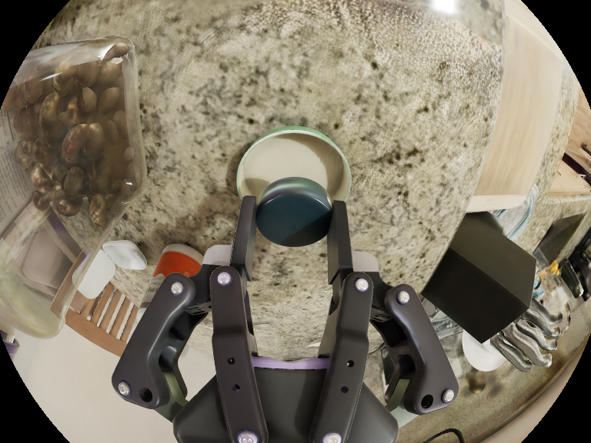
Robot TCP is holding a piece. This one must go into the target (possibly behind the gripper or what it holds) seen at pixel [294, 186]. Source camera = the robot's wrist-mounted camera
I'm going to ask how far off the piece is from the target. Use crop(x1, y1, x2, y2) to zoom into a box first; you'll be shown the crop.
crop(180, 80, 380, 280)
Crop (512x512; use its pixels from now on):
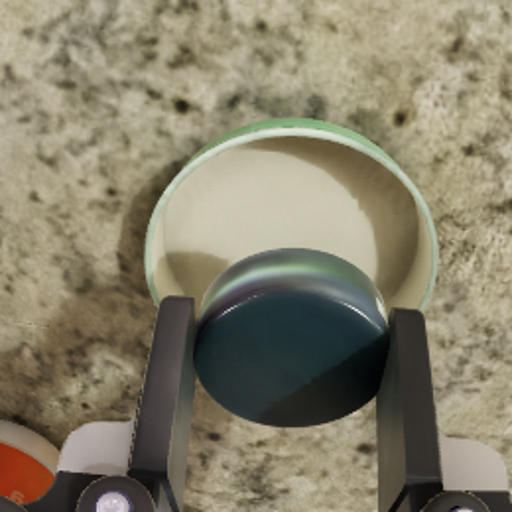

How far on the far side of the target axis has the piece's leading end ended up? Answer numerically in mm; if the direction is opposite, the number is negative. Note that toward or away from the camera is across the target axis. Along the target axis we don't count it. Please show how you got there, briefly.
Leading end at (292,324), target at (291,273)
Gap along the axis ≈ 20.9 mm
Pushed straight in, it lands at (291,272)
Its miss has a component of 0.3 px to the near side
Scale that way ≈ 3.45 px/mm
Offset = 0.3 / 3.45 = 0.1 mm
Answer: -0.1

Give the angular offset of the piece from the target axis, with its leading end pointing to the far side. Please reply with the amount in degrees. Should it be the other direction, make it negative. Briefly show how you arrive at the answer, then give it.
Leading end at (292,324)
10 mm back along its center line: (293,357)
If it were straight, that would be at (293,354)
The difference has a component of 2.9 px to the far side
At about 3.78 px/mm, that's 2.9 / 3.78 = 0.8 mm
Its tail end leans asin(0.8 / 10) = 5° that way, so its leading end points to the near side
Answer: -5

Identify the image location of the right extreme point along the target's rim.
(431,271)

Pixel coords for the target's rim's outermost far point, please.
(293,378)

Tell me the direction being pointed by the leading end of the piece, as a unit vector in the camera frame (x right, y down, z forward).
[-0.02, -0.71, 0.70]

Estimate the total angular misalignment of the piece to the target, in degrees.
4°
